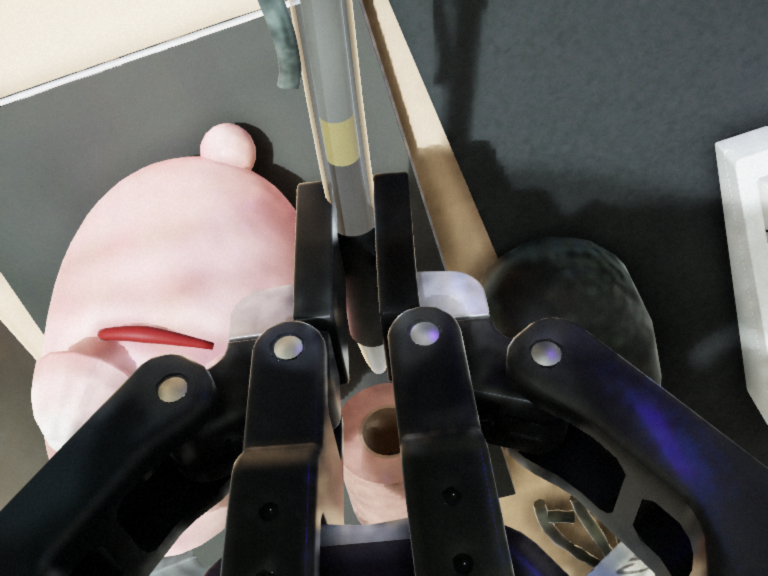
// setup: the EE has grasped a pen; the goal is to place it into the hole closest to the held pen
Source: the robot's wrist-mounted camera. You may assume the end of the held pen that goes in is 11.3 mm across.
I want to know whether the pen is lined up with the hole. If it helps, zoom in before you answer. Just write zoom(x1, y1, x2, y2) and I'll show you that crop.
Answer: zoom(240, 210, 500, 470)
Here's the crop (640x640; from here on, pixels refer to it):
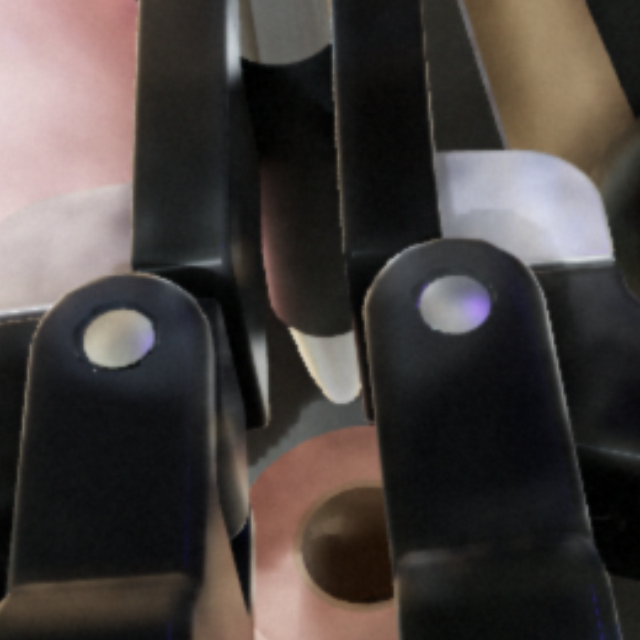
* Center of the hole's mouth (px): [366, 544]
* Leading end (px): [341, 389]
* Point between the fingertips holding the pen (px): [286, 2]
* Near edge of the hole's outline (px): [377, 603]
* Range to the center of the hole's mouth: 22.5 cm
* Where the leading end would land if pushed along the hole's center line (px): [369, 531]
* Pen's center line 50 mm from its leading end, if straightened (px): [280, 68]
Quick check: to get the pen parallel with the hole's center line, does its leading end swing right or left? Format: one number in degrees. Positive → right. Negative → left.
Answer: 1
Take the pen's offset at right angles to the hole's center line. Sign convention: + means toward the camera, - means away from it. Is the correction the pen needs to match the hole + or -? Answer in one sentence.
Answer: The correction is +.
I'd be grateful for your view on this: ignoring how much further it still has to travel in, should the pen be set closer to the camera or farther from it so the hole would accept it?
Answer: closer
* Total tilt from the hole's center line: 1°
